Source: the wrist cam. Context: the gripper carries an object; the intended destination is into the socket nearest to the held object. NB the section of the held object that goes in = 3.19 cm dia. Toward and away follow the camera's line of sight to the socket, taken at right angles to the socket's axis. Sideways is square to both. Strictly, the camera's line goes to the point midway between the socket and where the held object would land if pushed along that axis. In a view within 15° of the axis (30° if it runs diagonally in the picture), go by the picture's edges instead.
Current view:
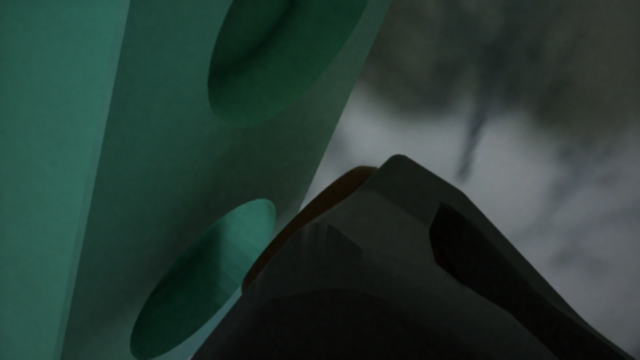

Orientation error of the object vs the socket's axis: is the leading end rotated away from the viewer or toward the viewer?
toward
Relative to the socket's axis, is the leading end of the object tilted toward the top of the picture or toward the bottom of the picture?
up
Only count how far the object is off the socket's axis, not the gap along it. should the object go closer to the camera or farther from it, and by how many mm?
closer to the camera, 1.0 mm
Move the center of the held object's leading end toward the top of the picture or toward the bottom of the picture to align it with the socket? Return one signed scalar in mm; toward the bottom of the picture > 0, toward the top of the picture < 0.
16.4
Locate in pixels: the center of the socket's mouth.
(207,280)
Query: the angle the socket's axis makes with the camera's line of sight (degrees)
71
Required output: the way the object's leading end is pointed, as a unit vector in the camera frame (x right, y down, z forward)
[-0.71, -0.68, 0.18]
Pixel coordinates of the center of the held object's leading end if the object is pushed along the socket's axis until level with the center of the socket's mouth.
(274,204)
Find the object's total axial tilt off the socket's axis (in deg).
9
